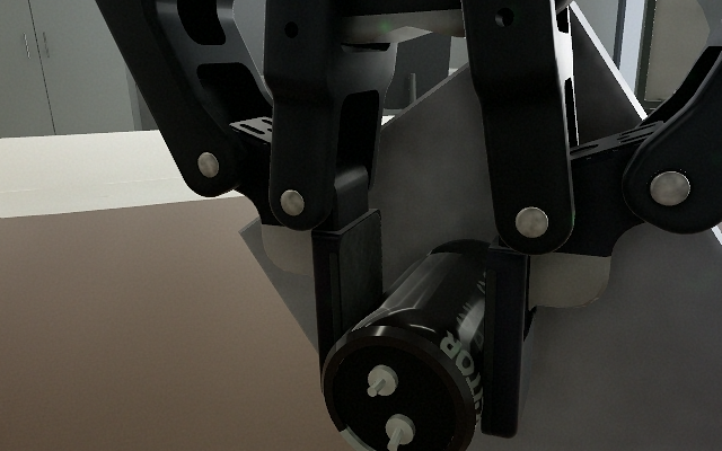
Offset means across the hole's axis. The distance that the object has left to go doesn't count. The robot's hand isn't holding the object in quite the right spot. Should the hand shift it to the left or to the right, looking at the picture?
It should shift it to the right.
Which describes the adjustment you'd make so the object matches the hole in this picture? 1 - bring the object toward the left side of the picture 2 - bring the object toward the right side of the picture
2
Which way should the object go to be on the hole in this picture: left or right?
right
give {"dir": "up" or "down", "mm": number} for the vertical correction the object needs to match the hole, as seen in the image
{"dir": "up", "mm": 2}
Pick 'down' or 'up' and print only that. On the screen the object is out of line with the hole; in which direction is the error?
down
